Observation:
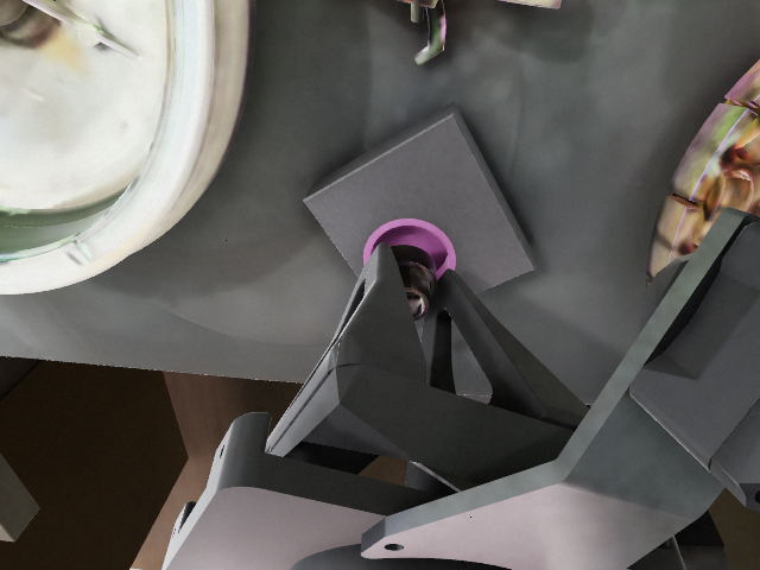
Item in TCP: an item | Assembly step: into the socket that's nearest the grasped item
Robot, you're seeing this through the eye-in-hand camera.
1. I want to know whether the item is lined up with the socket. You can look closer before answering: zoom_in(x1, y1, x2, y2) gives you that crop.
zoom_in(300, 150, 480, 330)
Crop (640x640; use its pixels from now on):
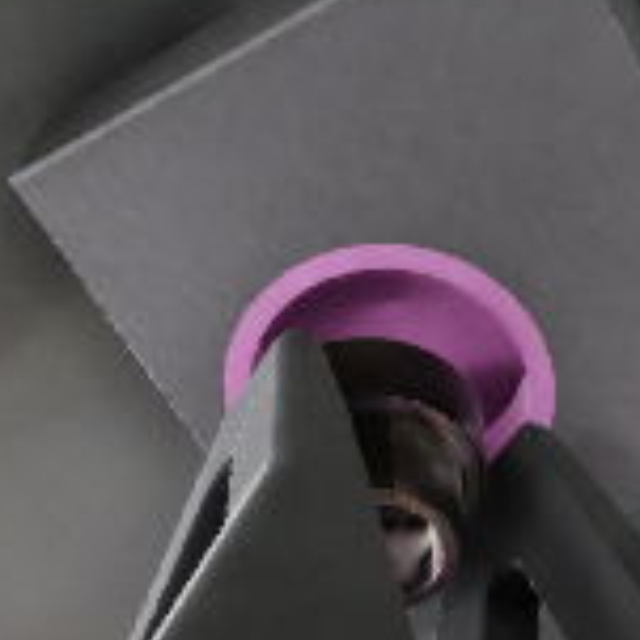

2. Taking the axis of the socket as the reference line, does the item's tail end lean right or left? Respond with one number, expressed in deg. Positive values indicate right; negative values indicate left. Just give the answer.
7

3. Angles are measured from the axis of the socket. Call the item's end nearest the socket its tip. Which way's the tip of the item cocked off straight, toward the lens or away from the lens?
Toward

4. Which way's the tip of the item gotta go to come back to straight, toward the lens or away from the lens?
Away
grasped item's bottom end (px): (363, 425)
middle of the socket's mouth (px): (387, 395)
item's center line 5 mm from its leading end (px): (364, 457)
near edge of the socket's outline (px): (407, 269)
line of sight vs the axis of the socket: 29°
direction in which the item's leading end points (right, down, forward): [0.01, -0.69, 0.72]
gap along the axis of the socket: 6.2 mm
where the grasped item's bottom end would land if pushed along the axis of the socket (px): (368, 396)
